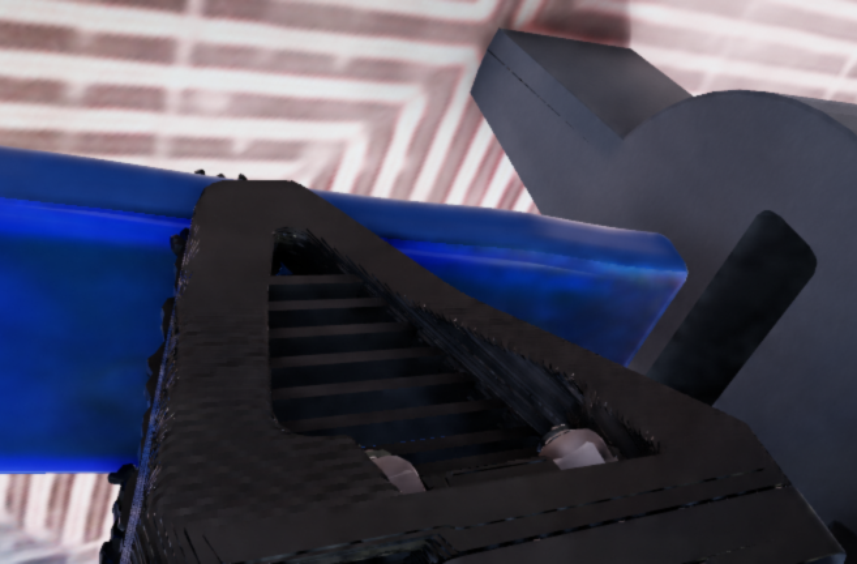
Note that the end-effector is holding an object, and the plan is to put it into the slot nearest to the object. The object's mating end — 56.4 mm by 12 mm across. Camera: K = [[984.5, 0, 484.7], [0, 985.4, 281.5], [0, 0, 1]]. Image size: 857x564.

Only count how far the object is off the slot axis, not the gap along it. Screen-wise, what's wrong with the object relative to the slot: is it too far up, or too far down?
It's too far down on the screen.
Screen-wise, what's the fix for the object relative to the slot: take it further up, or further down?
Take it further up on the screen.
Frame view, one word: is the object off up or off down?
down
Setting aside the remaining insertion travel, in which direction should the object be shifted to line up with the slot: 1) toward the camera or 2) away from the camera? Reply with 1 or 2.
1
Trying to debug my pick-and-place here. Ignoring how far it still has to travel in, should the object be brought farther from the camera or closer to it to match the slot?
Closer
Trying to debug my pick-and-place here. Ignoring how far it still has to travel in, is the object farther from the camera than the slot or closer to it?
Farther
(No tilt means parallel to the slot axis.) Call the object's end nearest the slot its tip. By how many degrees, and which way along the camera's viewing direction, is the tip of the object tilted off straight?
7° toward the camera
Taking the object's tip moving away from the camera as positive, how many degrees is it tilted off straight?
-7°
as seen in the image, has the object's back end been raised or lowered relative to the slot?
it's been raised.
